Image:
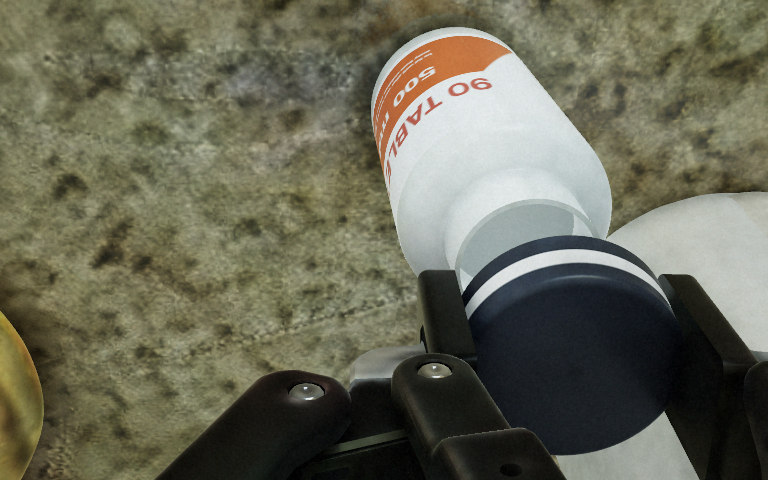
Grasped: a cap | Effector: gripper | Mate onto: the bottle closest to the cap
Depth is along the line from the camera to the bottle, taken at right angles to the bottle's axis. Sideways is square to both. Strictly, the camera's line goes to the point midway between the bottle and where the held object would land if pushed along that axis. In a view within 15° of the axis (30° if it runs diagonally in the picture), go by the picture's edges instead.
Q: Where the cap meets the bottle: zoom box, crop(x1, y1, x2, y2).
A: crop(370, 40, 760, 430)
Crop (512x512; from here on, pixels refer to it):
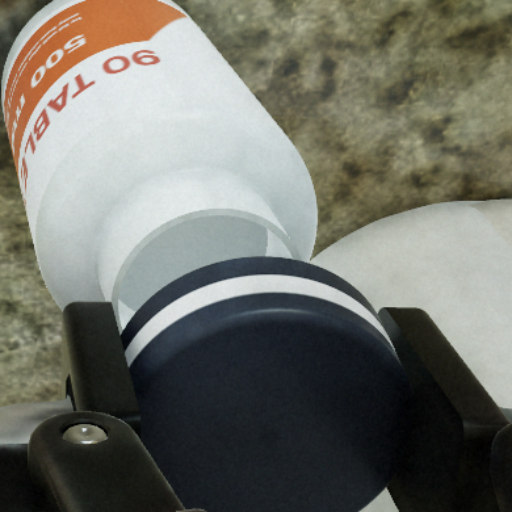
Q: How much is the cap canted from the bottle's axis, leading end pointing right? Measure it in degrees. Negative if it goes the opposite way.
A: 6
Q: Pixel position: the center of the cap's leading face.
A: (247, 375)
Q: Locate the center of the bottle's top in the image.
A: (208, 297)
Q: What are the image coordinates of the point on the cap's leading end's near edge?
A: (195, 267)
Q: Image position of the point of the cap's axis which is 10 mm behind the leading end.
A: (259, 418)
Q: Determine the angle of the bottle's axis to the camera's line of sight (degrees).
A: 33
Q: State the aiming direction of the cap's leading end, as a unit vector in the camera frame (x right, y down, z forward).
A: [0.00, -0.50, 0.87]
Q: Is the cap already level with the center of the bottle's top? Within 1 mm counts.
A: no
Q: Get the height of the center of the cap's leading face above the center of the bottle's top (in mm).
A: 23
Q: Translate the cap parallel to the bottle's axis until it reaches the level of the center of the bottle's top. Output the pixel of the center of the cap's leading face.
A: (209, 297)
